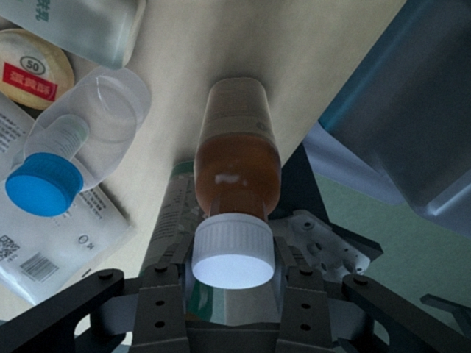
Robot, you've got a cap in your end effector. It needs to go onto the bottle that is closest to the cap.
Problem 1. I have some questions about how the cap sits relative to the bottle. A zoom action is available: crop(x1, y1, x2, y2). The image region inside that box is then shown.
crop(170, 160, 300, 290)
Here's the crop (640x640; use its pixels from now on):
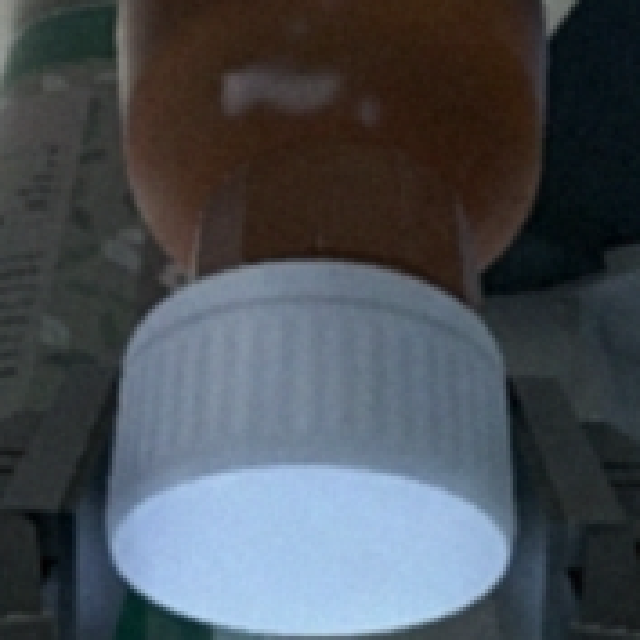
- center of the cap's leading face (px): (313, 363)
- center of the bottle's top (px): (333, 357)
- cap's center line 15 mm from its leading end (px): (311, 500)
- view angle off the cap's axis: 59 deg
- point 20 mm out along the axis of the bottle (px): (333, 515)
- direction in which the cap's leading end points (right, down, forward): [0.01, -0.74, 0.67]
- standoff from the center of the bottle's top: 5.7 mm
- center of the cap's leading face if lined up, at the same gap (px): (333, 399)
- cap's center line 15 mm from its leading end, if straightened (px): (312, 485)

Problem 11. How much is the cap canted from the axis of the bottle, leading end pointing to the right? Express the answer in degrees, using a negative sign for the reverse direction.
0

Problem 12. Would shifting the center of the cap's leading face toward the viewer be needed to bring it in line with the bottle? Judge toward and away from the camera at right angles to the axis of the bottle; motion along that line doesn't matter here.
no

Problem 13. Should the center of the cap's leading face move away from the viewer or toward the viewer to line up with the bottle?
away

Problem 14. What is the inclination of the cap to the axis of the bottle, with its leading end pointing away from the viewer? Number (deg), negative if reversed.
-10

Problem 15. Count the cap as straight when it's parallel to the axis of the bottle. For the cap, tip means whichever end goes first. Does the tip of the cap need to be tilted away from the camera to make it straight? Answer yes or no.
yes

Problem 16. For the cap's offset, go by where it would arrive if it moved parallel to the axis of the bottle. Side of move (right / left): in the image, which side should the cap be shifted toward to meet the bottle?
Right

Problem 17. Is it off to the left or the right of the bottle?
left
